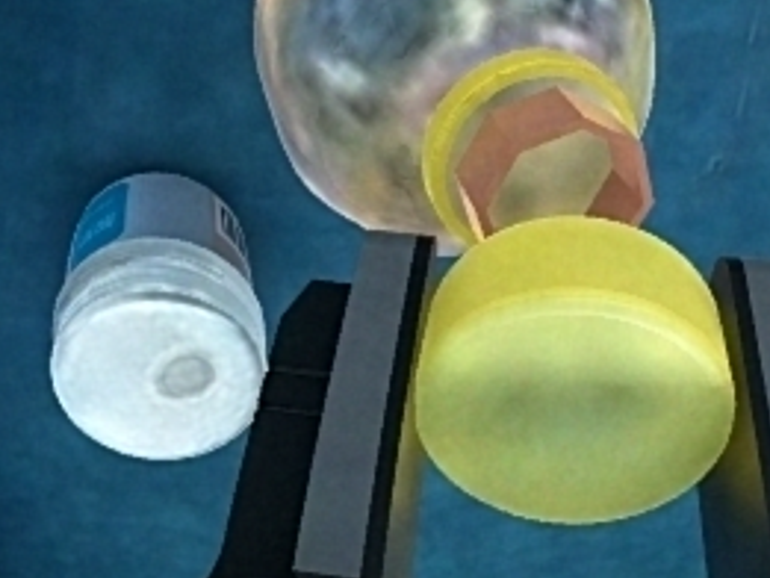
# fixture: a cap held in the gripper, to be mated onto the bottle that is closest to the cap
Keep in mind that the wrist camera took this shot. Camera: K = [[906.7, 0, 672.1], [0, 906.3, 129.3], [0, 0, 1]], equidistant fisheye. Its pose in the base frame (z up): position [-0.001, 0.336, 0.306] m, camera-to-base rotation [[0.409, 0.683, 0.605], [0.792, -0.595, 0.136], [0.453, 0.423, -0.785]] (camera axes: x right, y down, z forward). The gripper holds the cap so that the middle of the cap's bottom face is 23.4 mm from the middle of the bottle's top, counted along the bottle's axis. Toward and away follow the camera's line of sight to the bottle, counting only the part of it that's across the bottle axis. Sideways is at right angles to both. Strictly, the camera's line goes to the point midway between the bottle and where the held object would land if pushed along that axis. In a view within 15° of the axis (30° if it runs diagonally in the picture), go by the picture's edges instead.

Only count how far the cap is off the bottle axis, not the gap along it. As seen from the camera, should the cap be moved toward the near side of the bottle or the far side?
far
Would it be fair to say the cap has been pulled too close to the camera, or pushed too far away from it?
pulled
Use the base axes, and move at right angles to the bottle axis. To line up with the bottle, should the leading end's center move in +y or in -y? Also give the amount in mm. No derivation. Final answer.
7 mm +y
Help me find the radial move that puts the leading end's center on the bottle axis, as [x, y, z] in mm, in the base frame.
[4.6, 7.3, 0.0]
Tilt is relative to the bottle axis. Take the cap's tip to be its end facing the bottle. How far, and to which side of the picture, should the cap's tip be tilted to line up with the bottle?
19° to the left
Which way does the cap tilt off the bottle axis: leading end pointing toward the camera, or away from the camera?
Away
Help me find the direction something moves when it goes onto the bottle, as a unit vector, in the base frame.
[0.00, 0.00, -1.00]
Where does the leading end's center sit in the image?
[573, 333]
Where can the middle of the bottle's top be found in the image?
[568, 206]
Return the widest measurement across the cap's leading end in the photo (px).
287
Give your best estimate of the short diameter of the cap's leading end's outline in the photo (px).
224
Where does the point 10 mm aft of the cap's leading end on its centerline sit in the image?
[573, 400]
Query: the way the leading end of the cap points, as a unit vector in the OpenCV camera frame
[-0.09, -0.44, 0.89]
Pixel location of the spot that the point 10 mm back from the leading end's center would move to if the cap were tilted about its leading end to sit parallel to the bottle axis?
[614, 396]
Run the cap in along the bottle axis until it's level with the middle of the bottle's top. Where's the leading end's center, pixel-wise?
[502, 218]
